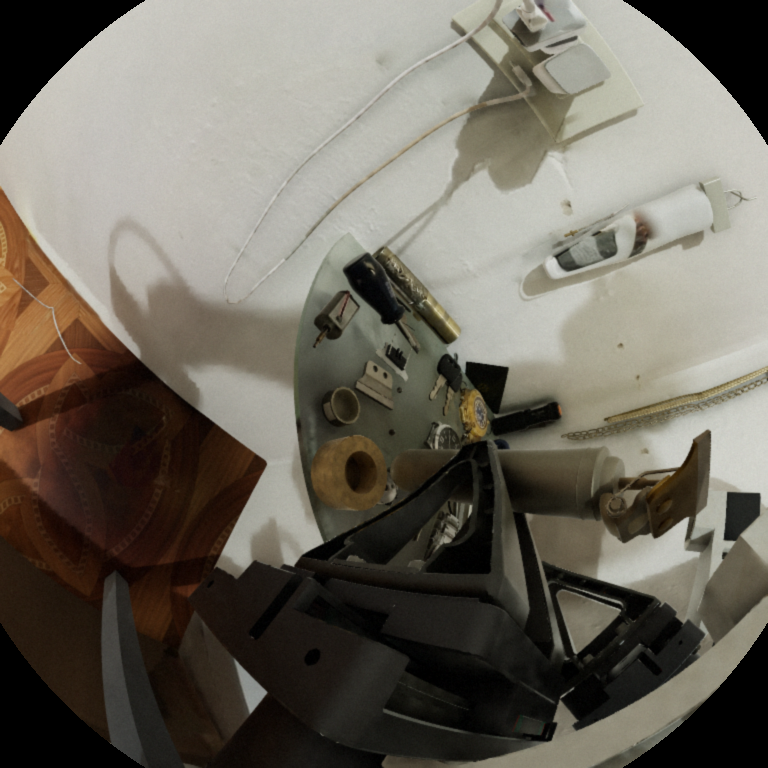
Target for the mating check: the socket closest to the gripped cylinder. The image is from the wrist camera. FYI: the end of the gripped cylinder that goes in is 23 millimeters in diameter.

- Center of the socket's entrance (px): (361, 472)
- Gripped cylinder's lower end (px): (404, 469)
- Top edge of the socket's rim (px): (359, 450)
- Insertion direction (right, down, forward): [-0.73, 0.26, 0.63]
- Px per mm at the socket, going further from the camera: 1.3
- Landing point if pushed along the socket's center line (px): (380, 472)

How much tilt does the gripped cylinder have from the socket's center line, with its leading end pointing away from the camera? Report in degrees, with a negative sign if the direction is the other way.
+16

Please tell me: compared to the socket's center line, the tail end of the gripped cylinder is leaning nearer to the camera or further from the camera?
Nearer

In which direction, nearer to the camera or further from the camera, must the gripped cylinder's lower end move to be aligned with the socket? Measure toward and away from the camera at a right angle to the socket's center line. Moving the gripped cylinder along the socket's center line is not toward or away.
Nearer

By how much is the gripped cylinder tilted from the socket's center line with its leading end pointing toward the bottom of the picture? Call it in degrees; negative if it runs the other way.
-8
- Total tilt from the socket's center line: 18°
